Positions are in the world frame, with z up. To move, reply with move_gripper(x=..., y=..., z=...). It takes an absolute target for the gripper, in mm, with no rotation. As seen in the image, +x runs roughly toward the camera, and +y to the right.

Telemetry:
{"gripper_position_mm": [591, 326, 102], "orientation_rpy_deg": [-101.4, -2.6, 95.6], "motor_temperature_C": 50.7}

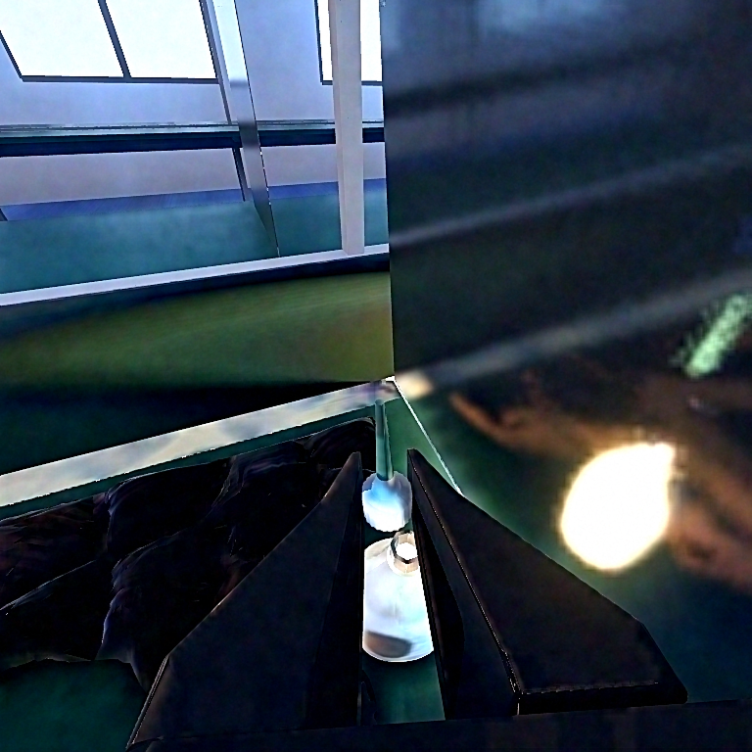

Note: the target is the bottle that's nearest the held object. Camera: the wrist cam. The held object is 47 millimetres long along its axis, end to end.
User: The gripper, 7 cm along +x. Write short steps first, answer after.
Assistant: Now at [591, 326, 102]
Move by [70, 0, 0]
x: 591 + 70 = 661
y: 326 + 0 = 326
z: 102 + 0 = 102
Final answer: move_gripper(x=661, y=326, z=102)
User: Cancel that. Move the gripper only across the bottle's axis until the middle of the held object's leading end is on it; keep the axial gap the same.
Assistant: move_gripper(x=593, y=334, z=102)
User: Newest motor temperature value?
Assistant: 50.7 C
